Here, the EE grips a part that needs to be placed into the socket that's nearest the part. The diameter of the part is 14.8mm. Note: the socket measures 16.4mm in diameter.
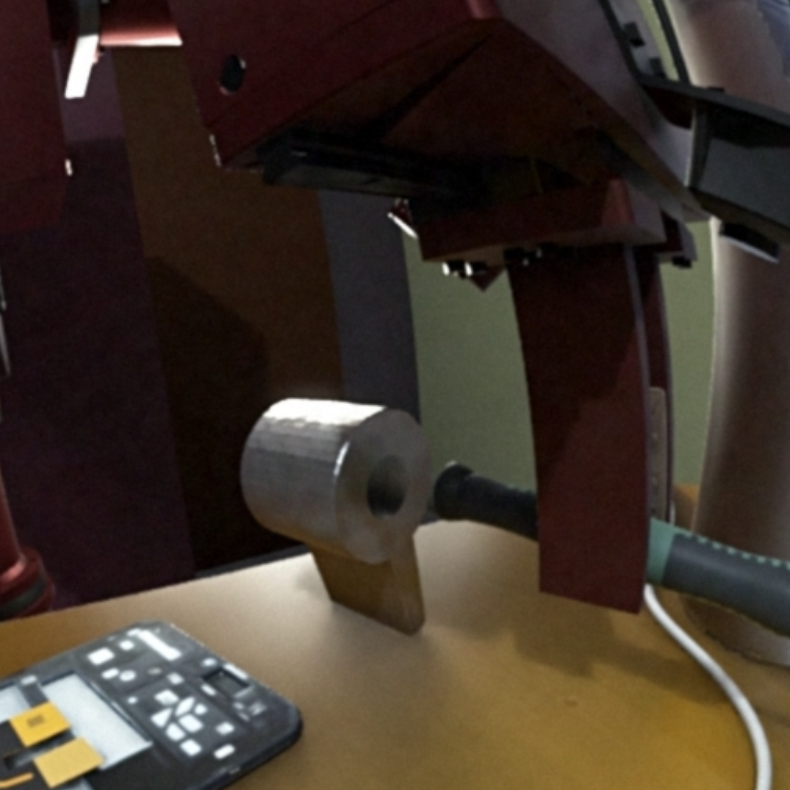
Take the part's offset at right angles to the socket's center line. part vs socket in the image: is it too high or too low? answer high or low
high

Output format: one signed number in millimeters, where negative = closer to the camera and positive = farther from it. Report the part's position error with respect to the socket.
10.8

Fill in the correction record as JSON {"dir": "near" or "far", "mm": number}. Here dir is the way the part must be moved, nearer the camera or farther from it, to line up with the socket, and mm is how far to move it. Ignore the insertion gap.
{"dir": "near", "mm": 10.8}

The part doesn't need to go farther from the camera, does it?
No, it doesn't.

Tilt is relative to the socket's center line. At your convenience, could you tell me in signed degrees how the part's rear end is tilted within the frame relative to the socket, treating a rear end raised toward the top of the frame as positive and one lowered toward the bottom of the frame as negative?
-3°

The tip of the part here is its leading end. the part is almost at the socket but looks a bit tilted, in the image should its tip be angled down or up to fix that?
its tip should be angled down.
